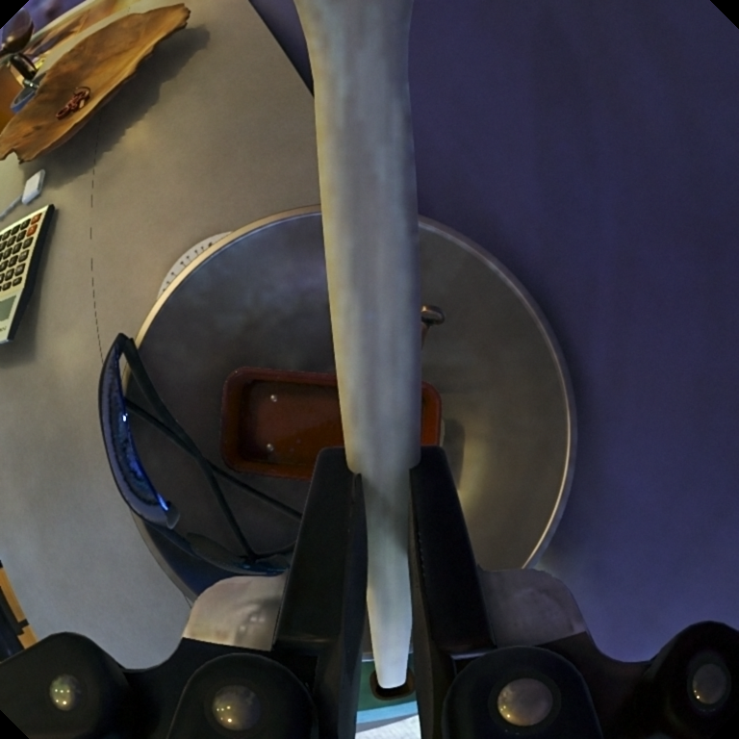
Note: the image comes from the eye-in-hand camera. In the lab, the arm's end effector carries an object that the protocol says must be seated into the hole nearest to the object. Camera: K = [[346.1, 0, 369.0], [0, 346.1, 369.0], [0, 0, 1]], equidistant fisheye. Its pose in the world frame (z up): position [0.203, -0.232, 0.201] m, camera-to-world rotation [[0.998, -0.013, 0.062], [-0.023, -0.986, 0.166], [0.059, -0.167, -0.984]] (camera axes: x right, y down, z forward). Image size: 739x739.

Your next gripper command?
It's lined up and straight, so push it straight in.
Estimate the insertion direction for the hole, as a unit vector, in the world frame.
[0.07, -0.85, -0.52]
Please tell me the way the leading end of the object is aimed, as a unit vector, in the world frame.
[0.07, -0.86, -0.51]
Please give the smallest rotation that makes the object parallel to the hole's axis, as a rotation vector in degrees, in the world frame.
[1, 0, 0]
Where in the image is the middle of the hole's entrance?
[392, 682]
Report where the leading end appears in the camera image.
[391, 678]
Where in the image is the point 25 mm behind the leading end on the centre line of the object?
[390, 660]
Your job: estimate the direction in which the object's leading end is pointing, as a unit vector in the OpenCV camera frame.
[0.06, 0.93, 0.36]
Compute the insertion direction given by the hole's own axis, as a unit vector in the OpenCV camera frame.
[0.05, 0.92, 0.38]
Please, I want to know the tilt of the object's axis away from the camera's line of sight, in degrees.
17
